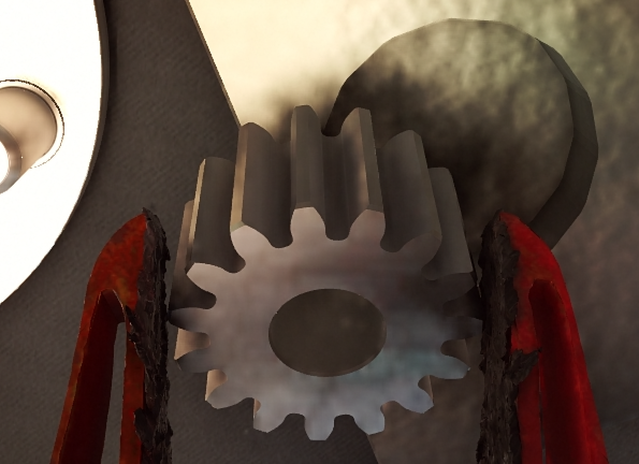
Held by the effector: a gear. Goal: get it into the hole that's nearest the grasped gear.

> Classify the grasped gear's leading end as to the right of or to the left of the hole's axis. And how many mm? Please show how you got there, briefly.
Leading end at [323, 224], hole at [460, 159]
Gap along the axis ≈ 13.5 mm
Pushed straight in, it lands at [320, 197]
Its miss has a component of 144.0 px to the left
Scale that way ≈ 5.97 px/mm
Offset = 144.0 / 5.97 = 24.1 mm
Answer: left, 24.1 mm
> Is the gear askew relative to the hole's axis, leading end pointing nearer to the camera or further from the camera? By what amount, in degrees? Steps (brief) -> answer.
Leading end at [323, 224]
20 mm back along its center line: [326, 308]
If it were straight, that would be at [326, 273]
The difference has a component of 35.6 px further from the camera
At about 6.78 px/mm, that's 35.6 / 6.78 = 5.3 mm
Its tail end leans asin(5.3 / 20) = 15° that way, so its leading end points nearer to the camera
Answer: nearer, 15°
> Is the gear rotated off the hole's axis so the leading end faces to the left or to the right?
right
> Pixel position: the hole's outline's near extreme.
[420, 24]
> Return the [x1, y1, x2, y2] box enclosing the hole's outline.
[322, 18, 598, 287]
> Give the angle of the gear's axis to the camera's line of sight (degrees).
36°
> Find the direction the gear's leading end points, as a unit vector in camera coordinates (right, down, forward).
[-0.05, -0.59, 0.81]
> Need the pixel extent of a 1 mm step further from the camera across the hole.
5.7
